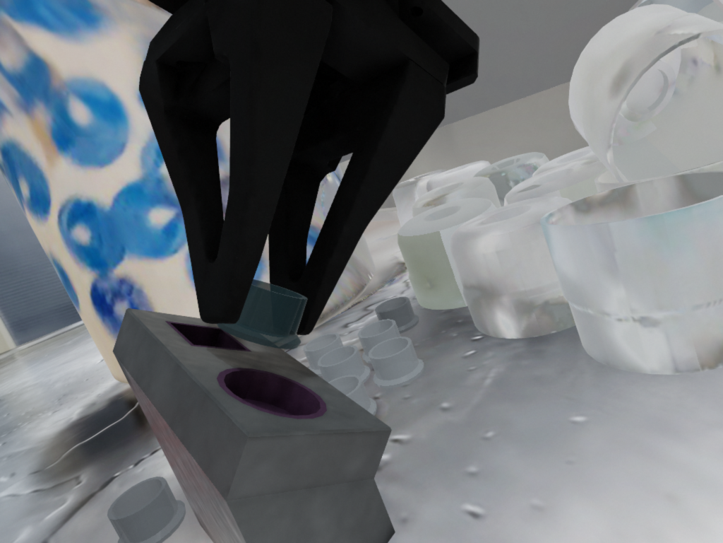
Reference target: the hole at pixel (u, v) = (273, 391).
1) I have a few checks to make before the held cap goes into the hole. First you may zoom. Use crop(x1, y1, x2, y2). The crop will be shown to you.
crop(130, 240, 340, 450)
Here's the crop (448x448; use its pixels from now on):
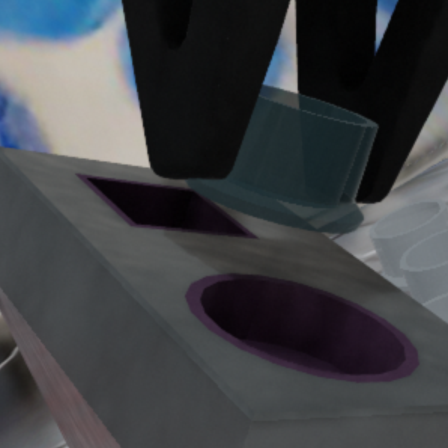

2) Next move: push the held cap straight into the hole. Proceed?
No. Swing the held cap's tail end 2.7° toward the viewer, pivoting on its leading end. Shift the held cap 8 mm to the right and 13 mm toward the viewer. Then slide it straight in.
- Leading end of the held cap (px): (272, 202)
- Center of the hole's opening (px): (305, 323)
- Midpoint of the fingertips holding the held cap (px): (270, 191)
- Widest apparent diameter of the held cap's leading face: 186 px
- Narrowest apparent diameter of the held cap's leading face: 37 px
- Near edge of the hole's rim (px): (295, 364)
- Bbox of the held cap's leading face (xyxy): [181, 172, 360, 234]
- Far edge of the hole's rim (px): (312, 291)
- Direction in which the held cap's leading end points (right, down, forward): [-0.31, 0.95, 0.01]
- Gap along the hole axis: 9 mm
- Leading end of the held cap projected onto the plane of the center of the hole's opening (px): (250, 268)
